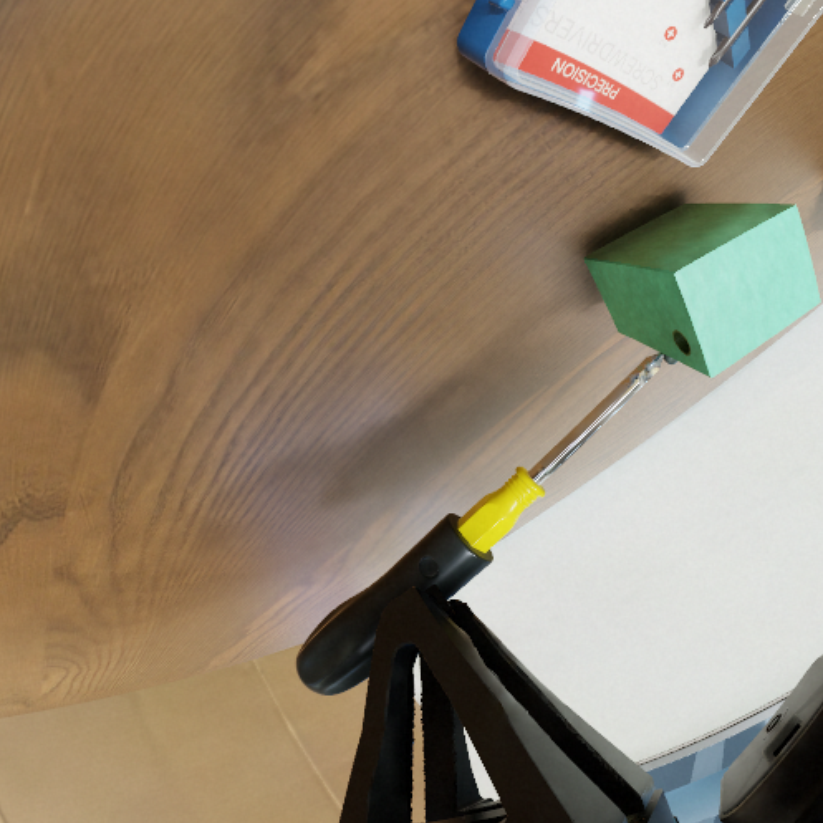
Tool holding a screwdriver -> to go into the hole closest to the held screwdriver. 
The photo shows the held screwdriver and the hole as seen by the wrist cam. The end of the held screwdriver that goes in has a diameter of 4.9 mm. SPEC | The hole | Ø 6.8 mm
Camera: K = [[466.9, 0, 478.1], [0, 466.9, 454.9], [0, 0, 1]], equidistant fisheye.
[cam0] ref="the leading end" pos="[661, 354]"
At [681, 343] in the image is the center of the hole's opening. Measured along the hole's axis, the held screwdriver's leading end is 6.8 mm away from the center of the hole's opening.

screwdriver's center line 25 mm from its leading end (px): [595, 419]
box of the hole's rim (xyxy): [674, 331, 689, 353]
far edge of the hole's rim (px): [677, 345]
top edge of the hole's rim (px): [674, 332]
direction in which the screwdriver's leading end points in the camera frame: [0.71, -0.69, -0.16]
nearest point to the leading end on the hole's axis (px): [662, 355]
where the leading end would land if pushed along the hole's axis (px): [681, 342]
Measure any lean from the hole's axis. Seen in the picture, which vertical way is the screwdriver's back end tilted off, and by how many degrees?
Down, 12°
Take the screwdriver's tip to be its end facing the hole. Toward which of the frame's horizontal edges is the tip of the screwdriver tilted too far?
Toward the top edge
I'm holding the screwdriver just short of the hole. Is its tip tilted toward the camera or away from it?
Toward the camera.
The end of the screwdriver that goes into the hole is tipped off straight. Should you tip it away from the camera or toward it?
away
